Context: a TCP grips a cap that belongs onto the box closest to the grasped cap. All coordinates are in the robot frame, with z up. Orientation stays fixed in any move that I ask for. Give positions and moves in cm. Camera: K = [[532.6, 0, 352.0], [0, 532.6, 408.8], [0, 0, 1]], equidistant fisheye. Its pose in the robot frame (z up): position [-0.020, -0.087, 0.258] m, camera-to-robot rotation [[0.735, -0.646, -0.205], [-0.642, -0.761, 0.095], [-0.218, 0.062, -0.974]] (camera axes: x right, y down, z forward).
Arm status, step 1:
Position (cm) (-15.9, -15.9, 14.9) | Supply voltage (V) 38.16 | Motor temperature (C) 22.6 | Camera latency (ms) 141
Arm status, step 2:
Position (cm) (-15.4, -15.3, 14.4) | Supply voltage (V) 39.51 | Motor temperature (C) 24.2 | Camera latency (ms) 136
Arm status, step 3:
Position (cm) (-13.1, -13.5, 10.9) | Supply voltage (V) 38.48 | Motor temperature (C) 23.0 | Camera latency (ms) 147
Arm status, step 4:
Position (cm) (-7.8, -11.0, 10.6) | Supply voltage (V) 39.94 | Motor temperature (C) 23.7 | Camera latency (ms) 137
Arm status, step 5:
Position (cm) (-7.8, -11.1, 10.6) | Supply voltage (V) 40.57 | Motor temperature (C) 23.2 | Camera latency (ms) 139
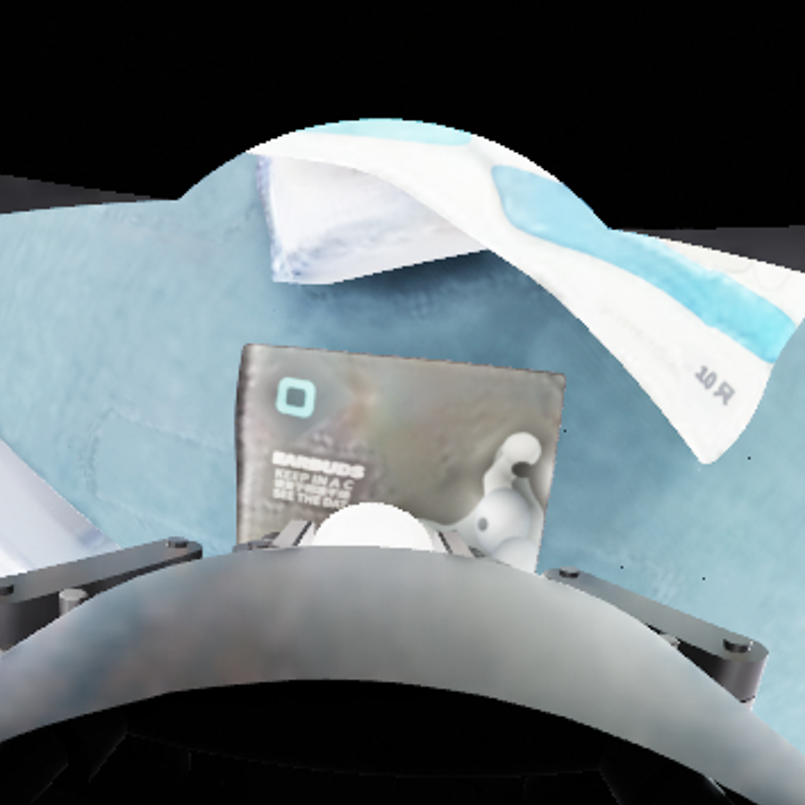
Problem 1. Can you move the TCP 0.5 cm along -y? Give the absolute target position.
(-7.8, -11.6, 10.6)
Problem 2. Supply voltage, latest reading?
40.57 V
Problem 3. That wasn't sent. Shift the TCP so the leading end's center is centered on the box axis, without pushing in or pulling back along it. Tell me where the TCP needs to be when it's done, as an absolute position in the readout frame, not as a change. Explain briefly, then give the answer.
Now at (-7.8, -11.1, 10.6)
Move by (1.0, 1.0, 0.0)
x: -7.8 + 1.0 = -6.8
y: -11.1 + 1.0 = -10.1
z: 10.6 + 0.0 = 10.6
So: (-6.8, -10.1, 10.6)
